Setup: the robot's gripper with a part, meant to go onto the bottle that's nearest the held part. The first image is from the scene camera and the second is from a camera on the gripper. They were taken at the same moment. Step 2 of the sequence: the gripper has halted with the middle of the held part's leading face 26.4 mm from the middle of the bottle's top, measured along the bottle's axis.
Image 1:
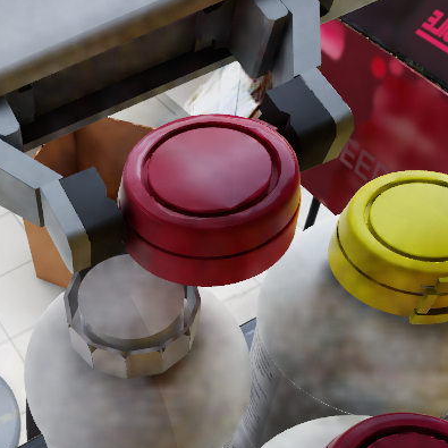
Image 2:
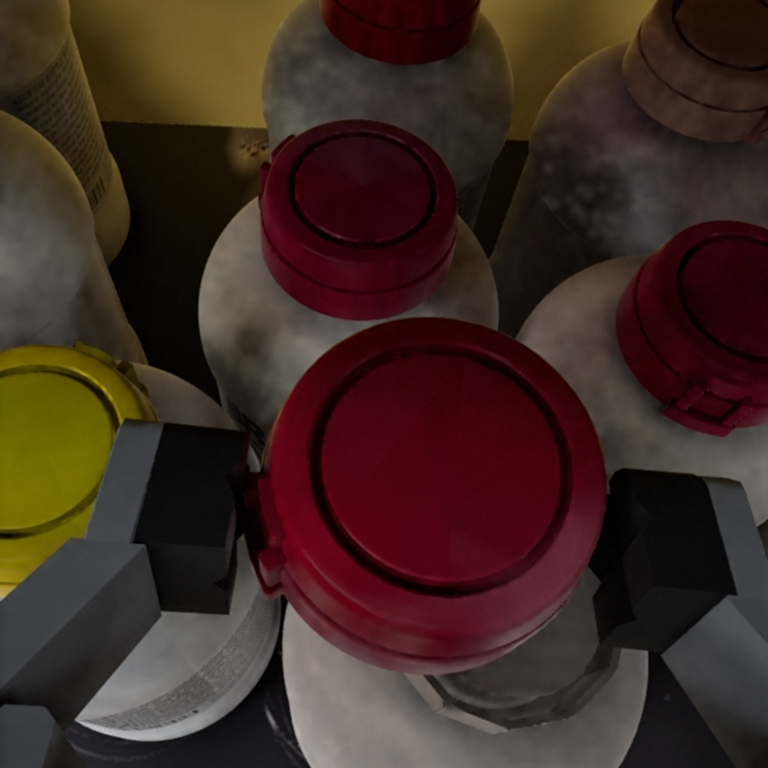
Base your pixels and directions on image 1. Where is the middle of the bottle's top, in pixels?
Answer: (130, 294)

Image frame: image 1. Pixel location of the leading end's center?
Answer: (207, 217)

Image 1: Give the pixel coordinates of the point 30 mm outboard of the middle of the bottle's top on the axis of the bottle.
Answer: (126, 225)

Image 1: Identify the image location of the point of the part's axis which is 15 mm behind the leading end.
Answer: (210, 174)

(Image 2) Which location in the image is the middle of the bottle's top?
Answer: (513, 596)

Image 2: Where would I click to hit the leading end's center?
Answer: (413, 508)

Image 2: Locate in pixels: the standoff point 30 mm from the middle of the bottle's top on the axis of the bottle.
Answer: (568, 549)

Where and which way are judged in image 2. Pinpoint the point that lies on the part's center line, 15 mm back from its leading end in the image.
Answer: (430, 470)

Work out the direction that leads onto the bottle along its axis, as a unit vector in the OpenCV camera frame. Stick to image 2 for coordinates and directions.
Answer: [-0.09, 0.45, 0.89]

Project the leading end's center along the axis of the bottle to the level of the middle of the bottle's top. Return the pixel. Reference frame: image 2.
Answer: (393, 556)

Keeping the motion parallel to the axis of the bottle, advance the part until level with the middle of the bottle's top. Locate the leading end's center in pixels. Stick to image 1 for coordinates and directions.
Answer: (201, 279)

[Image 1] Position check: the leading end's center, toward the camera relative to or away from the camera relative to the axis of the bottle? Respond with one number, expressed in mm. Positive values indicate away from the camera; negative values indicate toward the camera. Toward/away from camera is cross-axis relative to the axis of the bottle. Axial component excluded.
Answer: 6

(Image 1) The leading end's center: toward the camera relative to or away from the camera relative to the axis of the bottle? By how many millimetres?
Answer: Away, 6 mm
